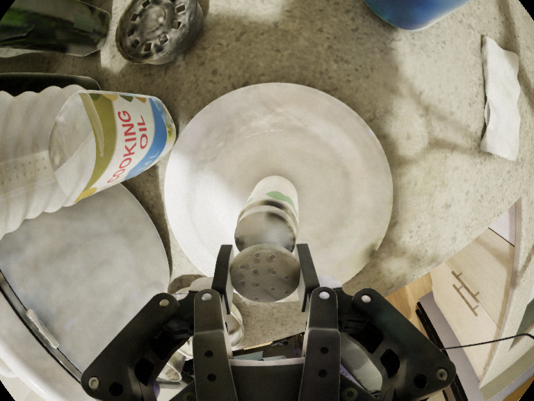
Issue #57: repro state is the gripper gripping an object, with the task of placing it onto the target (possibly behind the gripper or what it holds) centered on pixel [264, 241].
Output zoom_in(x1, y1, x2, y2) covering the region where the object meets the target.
zoom_in(190, 200, 340, 350)
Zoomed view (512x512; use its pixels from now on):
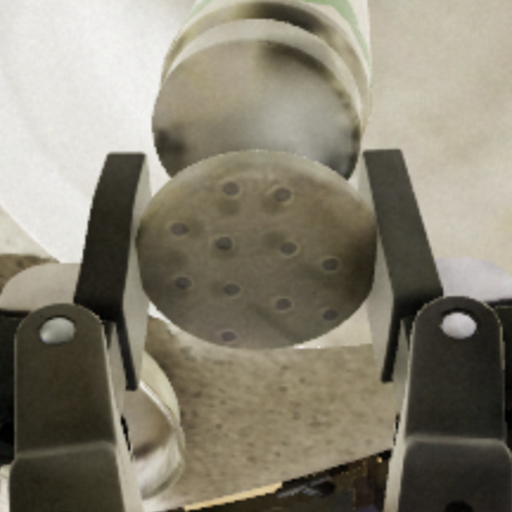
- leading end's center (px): (257, 249)
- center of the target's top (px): (254, 140)
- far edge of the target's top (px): (236, 224)
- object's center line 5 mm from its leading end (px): (257, 268)
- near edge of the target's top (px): (274, 43)
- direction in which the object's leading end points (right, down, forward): [-0.01, -0.34, 0.94]
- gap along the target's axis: 27.9 mm
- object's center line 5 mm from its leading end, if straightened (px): (253, 268)
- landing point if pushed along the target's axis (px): (274, 162)
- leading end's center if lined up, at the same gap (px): (233, 224)

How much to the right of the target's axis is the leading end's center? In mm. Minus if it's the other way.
4.7

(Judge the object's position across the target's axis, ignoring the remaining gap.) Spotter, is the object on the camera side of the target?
No

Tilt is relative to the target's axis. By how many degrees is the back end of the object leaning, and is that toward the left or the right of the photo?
7°, toward the right.

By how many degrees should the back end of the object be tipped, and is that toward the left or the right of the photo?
7°, toward the left.
